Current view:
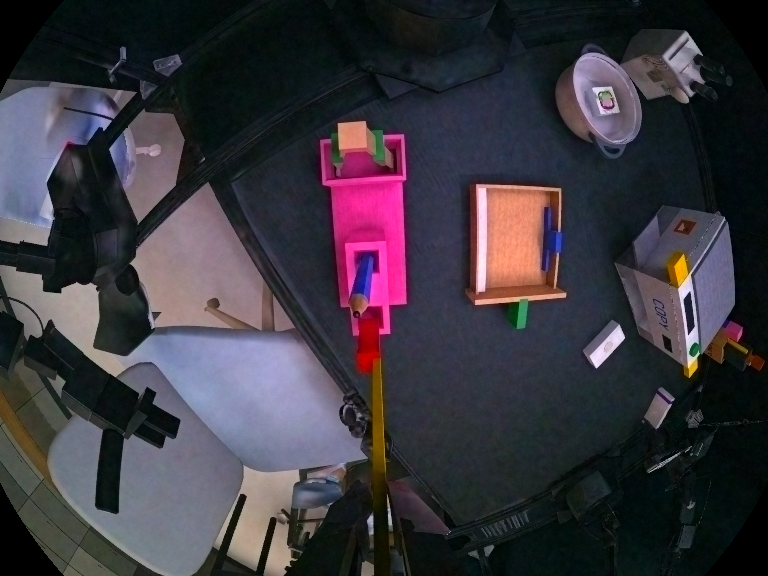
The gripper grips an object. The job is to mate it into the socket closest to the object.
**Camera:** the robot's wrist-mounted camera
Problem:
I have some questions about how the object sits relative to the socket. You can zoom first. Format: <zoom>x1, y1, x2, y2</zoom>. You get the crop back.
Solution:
<zoom>310, 270, 410, 370</zoom>
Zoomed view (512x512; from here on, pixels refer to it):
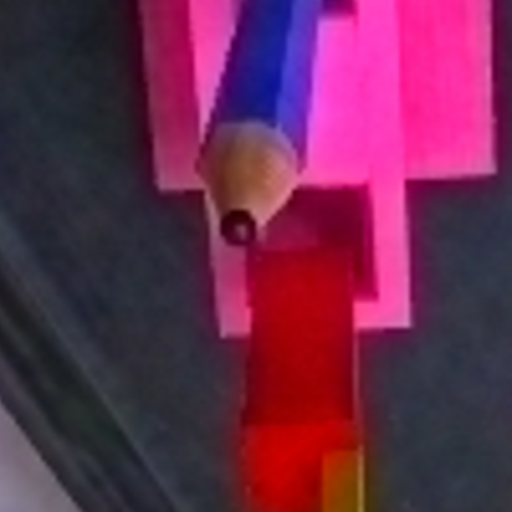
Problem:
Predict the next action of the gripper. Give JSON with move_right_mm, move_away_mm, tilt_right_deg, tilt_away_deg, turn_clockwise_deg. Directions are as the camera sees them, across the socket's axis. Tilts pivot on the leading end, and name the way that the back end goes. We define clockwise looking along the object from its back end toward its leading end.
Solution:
{"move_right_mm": -0.3, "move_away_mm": -3.3, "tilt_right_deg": -1, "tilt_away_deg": 1, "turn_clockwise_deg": 1}
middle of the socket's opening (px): (308, 244)
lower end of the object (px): (307, 290)
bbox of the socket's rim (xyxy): [240, 181, 375, 304]
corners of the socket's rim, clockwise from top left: (240, 188), (369, 181), (375, 298), (250, 304)
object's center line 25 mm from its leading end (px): (305, 356)
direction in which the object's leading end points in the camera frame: [-0.03, -0.28, 0.96]
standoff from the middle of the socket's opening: 12 mm
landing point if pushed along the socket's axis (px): (309, 261)
